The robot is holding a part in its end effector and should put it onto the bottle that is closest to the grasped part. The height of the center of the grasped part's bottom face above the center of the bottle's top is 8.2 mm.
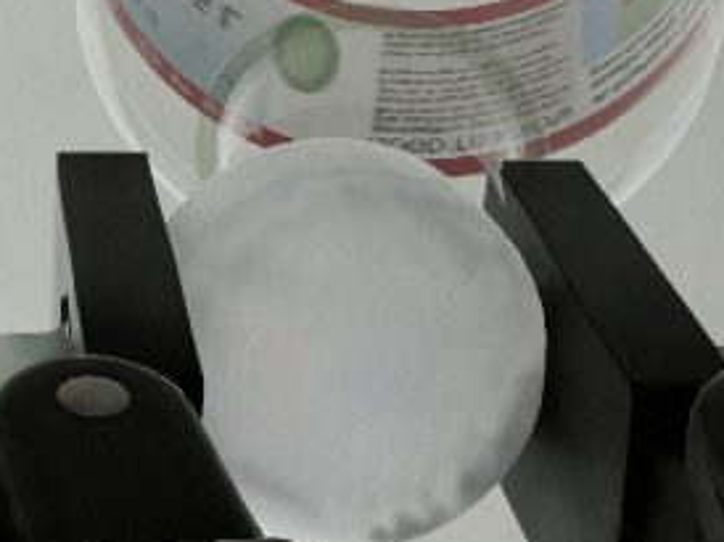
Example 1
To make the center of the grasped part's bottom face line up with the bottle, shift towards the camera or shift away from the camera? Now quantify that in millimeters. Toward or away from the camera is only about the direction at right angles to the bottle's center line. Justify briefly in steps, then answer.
Leading end at [323, 325], bottle at [355, 229]
Gap along the axis ≈ 8.2 mm
Pushed straight on, it lands at [334, 263]
Its miss has a component of 36.5 px away from the camera
Scale that way ≈ 10.79 px/mm
Offset = 36.5 / 10.79 = 3.4 mm
Answer: towards, 3.4 mm

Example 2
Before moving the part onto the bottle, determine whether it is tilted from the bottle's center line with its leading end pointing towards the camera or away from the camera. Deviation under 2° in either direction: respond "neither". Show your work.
Leading end at [323, 325]
10 mm back along its center line: [348, 363]
If it were straight, that would be at [309, 408]
The difference has a component of 42.7 px towards the camera
At about 11.34 px/mm, that's 42.7 / 11.34 = 3.8 mm
Its back end leans asin(3.8 / 10) = 22° that way, so its leading end points away from the camera
Answer: away

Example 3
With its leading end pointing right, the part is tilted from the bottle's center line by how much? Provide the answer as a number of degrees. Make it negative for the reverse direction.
-12
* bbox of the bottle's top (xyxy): [208, 102, 509, 350]
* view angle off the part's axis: 18°
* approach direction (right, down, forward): [0.27, -0.51, 0.82]
